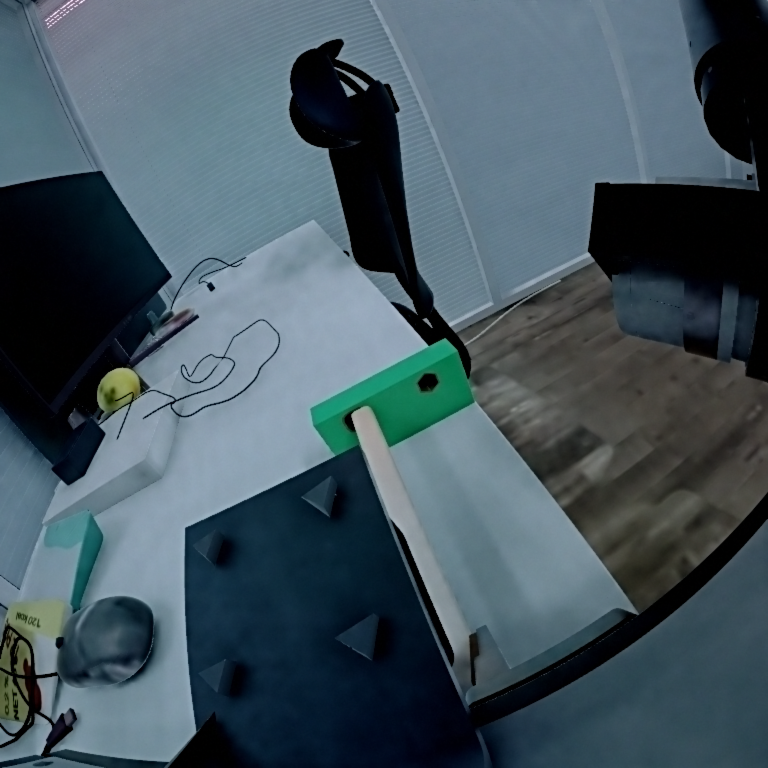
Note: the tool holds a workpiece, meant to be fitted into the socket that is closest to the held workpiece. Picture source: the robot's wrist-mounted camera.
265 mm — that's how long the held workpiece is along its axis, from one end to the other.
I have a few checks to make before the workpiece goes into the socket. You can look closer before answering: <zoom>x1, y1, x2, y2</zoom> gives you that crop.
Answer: <zoom>330, 370, 430, 470</zoom>
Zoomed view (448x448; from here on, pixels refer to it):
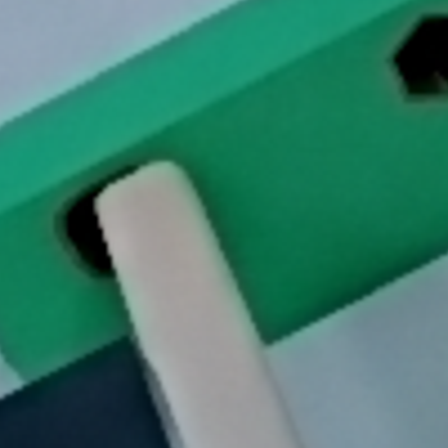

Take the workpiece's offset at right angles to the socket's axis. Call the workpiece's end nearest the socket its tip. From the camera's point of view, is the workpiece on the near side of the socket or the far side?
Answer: The near side.

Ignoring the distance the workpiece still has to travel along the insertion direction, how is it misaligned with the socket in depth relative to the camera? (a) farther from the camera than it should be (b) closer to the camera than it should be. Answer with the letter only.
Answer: b

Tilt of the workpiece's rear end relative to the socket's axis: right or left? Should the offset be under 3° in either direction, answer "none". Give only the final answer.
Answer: none

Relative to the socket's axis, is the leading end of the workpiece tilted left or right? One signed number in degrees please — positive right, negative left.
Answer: 0

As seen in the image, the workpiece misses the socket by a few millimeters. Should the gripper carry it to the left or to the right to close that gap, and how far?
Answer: To the left, 3.8 mm

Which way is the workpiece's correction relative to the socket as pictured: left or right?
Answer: Left
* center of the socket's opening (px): [124, 222]
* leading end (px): [147, 204]
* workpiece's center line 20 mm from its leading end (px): [181, 294]
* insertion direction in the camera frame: [-0.26, -0.49, 0.83]
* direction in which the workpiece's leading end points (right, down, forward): [-0.26, -0.50, 0.83]
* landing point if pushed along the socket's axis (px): [144, 197]
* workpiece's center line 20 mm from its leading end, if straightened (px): [181, 293]
